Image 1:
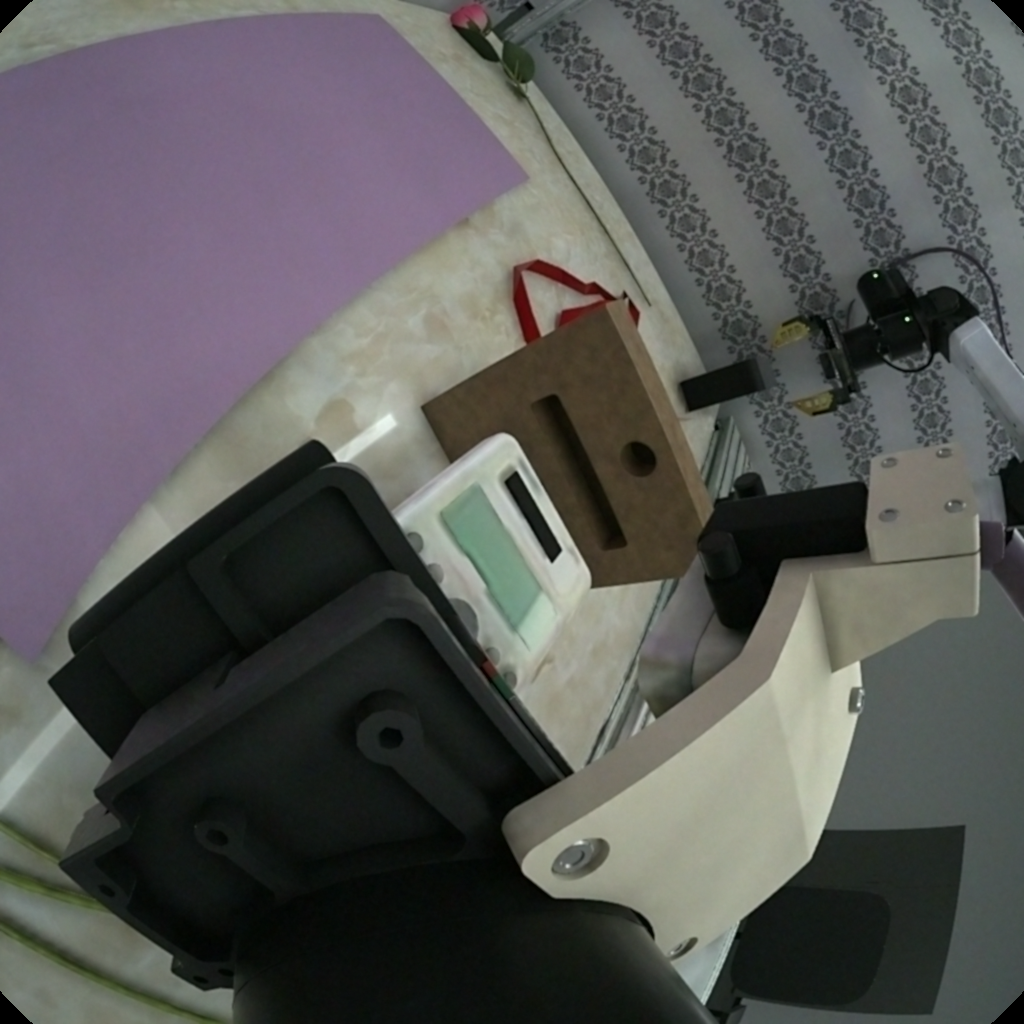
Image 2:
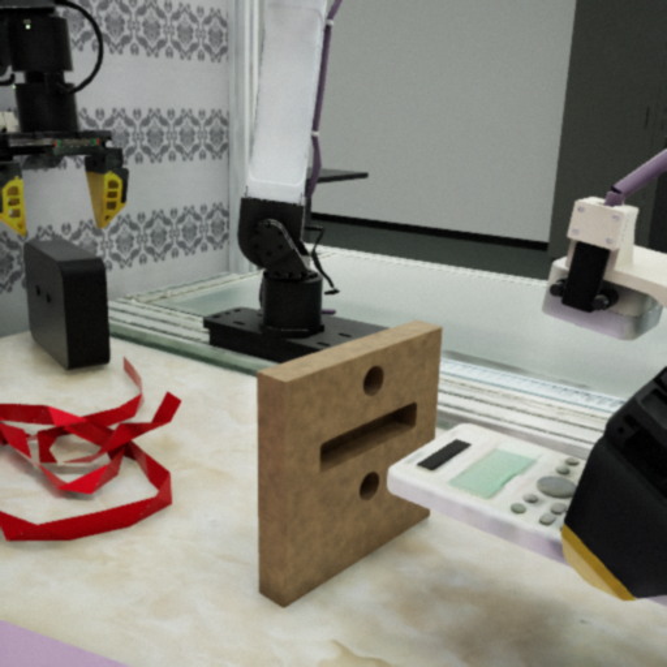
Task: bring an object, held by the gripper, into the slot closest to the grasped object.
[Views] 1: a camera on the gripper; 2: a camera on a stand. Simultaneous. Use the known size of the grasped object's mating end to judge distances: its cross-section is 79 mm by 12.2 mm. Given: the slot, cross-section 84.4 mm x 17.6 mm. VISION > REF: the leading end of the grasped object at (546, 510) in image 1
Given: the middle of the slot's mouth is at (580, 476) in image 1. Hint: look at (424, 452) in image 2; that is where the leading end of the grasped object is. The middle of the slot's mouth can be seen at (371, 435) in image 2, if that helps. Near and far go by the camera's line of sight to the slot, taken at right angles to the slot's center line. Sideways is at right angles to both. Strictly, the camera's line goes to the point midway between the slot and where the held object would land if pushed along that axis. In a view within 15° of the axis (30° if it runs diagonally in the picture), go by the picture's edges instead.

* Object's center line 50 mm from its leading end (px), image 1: (480, 583)

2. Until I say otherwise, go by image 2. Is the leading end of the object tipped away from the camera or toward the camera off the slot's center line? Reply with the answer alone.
Toward

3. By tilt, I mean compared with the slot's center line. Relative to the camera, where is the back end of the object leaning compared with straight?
Away from the camera

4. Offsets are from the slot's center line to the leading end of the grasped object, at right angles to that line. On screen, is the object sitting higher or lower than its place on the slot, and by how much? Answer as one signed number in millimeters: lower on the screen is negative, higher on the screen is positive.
+1 mm

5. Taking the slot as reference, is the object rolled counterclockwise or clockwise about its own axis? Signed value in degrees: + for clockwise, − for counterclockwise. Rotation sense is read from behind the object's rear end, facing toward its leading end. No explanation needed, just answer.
0
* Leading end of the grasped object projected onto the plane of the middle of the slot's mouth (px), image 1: (583, 474)
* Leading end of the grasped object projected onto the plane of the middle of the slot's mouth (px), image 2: (370, 431)
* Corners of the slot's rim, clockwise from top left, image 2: (320, 443), (417, 400), (415, 427), (319, 474)
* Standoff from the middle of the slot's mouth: 37 mm
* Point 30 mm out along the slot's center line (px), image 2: (414, 451)
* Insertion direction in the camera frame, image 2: [-0.74, -0.22, 0.64]
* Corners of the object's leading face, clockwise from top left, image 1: (494, 441), (514, 432), (594, 575), (573, 578)

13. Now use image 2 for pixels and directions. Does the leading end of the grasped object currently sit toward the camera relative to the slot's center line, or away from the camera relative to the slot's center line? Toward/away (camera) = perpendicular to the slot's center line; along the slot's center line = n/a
Toward
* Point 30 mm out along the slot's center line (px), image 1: (551, 505)

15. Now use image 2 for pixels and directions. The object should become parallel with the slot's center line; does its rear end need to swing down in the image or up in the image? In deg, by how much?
Down, 1°
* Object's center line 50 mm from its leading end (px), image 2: (510, 484)
